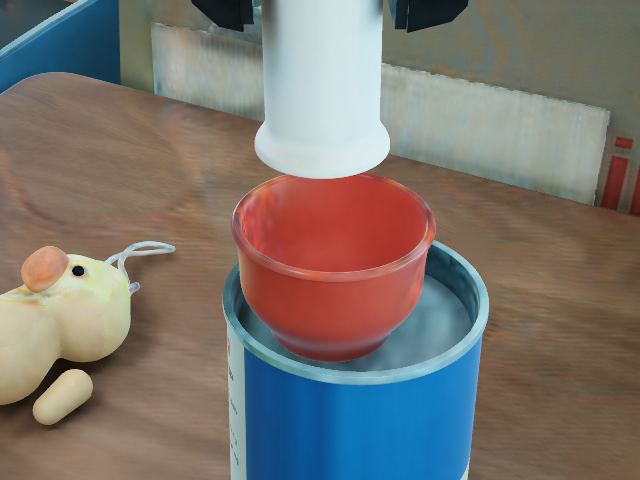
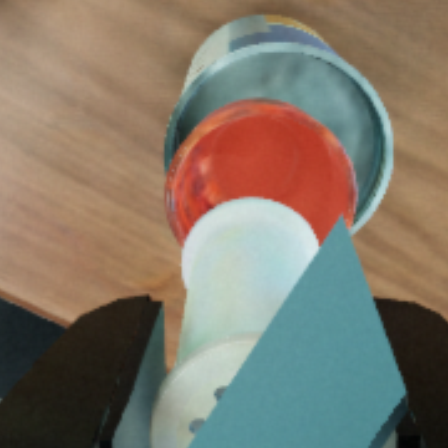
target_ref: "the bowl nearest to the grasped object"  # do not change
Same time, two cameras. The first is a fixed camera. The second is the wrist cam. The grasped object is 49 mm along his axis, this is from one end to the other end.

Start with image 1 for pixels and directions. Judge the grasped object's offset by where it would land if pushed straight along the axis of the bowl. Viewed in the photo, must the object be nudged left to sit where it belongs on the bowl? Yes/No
No

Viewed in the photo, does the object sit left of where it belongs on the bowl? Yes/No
Yes

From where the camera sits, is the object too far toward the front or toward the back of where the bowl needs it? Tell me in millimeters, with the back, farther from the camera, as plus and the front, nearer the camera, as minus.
-5.0 mm

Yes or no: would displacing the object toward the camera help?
No

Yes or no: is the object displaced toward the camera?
Yes
